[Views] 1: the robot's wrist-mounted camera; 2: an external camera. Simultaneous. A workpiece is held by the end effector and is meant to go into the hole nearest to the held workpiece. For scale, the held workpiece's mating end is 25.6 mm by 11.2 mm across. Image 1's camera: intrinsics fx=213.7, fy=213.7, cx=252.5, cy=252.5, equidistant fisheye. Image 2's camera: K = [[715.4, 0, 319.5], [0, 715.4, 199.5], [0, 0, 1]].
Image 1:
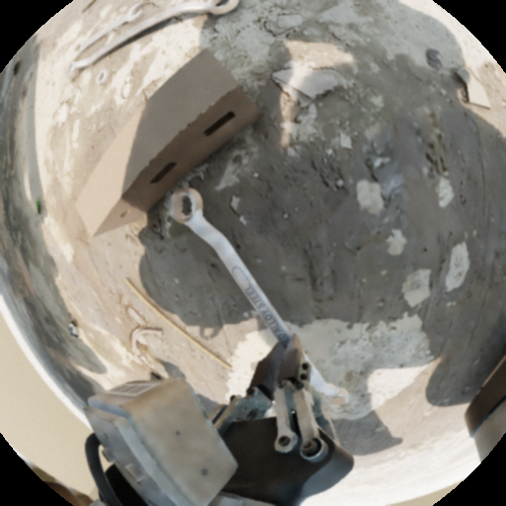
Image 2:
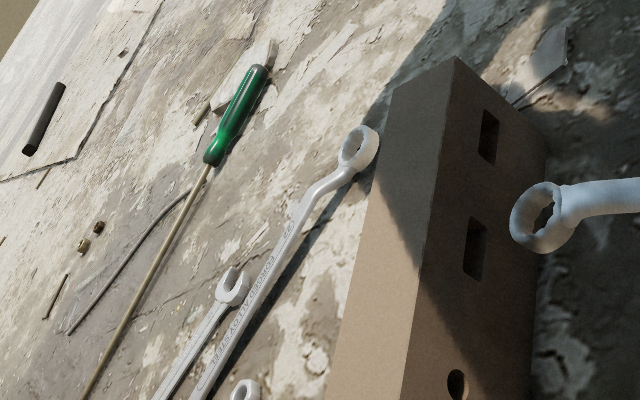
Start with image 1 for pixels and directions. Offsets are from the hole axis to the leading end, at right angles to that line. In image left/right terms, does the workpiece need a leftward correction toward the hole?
Yes
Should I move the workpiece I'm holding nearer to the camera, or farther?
I should move it farther.
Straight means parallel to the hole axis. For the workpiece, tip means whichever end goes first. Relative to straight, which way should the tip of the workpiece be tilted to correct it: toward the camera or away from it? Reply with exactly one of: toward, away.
toward
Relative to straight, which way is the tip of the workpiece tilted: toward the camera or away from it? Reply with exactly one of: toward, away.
away
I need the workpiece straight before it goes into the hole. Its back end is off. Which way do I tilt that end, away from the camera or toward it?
Away from the camera.
